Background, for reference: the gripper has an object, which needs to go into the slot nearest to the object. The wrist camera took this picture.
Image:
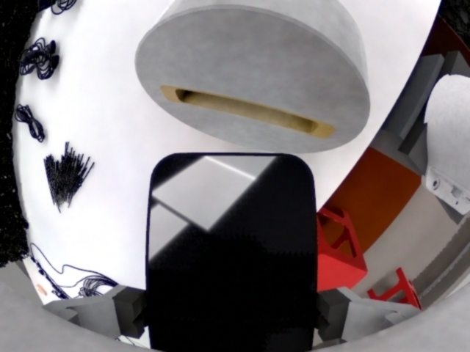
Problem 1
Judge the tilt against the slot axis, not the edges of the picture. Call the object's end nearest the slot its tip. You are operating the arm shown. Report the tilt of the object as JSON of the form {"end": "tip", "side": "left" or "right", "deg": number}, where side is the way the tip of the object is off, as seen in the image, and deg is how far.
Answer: {"end": "tip", "side": "left", "deg": 14}
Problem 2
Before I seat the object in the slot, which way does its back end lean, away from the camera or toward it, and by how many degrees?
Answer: Toward the camera, by 7 degrees.
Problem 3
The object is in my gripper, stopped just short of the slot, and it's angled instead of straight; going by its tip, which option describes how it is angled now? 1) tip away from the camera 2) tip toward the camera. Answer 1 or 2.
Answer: 1
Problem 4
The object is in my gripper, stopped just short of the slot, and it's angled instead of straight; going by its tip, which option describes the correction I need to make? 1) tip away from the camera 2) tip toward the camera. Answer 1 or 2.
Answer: 2
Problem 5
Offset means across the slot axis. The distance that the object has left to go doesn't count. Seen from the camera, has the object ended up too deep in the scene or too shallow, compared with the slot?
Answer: Too shallow
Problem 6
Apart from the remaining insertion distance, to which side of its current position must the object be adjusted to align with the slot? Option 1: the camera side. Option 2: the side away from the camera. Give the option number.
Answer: 2
